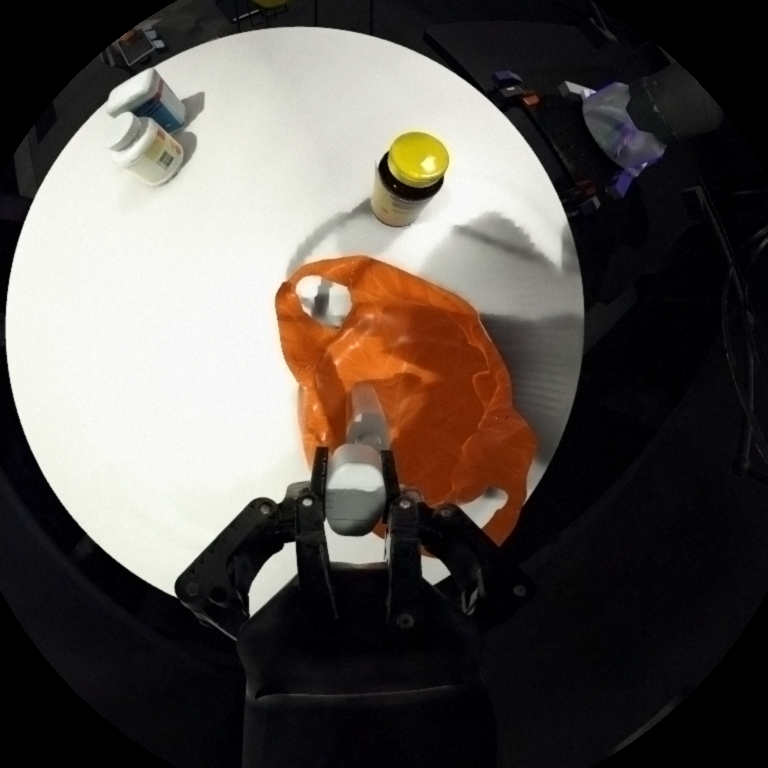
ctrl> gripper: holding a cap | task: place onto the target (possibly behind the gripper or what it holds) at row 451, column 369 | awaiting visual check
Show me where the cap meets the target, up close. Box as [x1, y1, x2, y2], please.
[270, 430, 400, 560]
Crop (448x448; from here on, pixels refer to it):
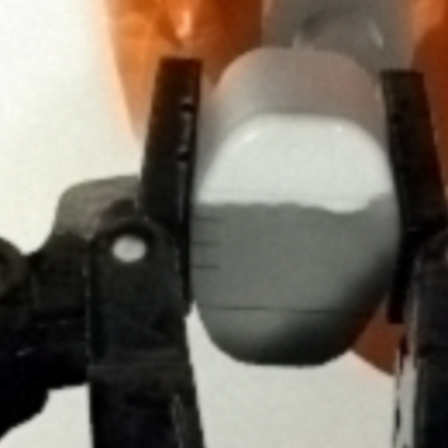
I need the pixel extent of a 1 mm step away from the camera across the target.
4.6
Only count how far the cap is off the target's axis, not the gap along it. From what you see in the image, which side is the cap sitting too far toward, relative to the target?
The left
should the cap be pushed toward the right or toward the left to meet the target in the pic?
toward the right
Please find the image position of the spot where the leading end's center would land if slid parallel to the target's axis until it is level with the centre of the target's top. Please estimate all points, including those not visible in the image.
(282, 67)
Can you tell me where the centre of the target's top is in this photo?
(342, 72)
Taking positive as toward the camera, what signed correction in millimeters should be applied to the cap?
-2.5 mm
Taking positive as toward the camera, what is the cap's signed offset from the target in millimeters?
+2.5 mm
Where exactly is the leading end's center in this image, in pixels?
(287, 175)
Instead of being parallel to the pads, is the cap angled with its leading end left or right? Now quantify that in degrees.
0°
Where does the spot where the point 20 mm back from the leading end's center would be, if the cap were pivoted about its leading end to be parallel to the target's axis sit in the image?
(292, 248)
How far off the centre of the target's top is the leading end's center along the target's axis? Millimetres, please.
39.5 mm
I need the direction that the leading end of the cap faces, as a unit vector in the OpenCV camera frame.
[-0.12, -0.26, 0.96]
